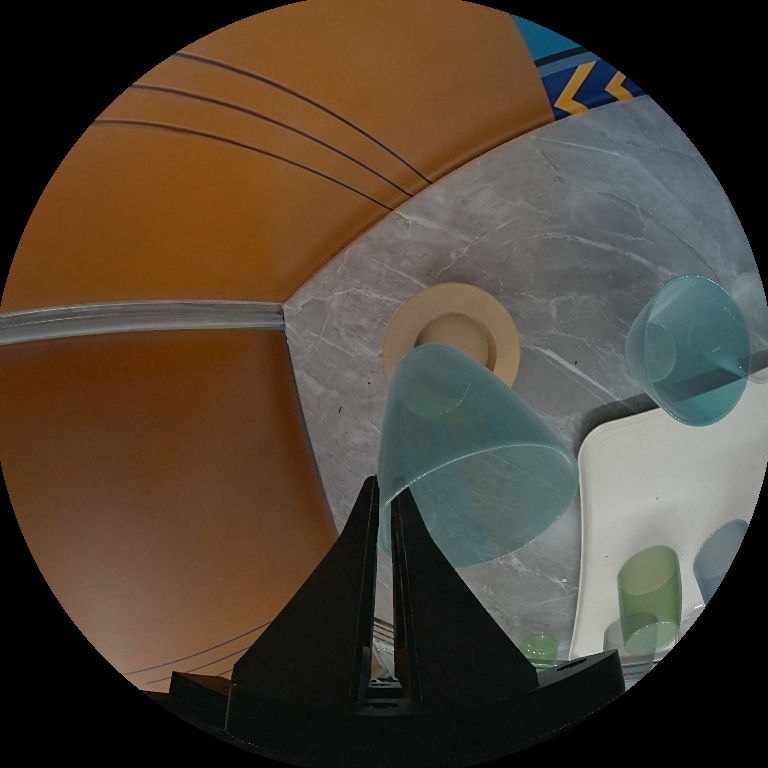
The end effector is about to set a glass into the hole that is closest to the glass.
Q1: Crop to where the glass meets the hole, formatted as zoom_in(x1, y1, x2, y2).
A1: zoom_in(300, 230, 600, 530)
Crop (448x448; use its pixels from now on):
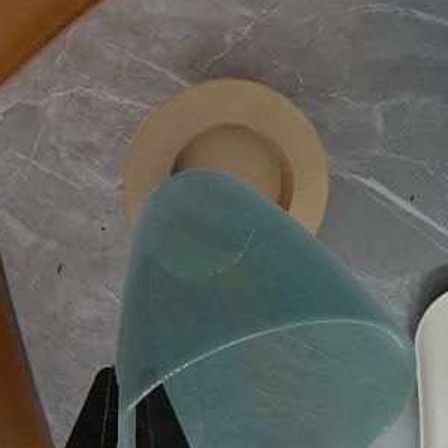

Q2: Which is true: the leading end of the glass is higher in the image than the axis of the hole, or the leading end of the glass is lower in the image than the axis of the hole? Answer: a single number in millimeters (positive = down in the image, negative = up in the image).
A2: 15.7

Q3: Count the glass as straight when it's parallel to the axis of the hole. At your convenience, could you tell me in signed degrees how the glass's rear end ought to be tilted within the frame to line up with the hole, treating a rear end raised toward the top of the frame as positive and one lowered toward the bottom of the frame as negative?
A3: +13°

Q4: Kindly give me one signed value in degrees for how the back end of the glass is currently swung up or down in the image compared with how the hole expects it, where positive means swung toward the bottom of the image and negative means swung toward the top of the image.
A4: +13°

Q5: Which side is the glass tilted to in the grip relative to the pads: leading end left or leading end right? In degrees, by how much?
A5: Left, 1°

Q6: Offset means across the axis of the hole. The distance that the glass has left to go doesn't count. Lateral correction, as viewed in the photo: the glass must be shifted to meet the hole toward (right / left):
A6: Right

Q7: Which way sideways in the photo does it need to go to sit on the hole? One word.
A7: right
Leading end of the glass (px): [198, 224]
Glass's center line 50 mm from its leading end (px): [222, 287]
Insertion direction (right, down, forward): [-0.02, -0.24, 0.97]
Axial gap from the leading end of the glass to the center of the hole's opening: 10.0 mm
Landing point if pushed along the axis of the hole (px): [194, 220]
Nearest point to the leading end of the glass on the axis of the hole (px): [239, 191]
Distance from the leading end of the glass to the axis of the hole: 24.9 mm
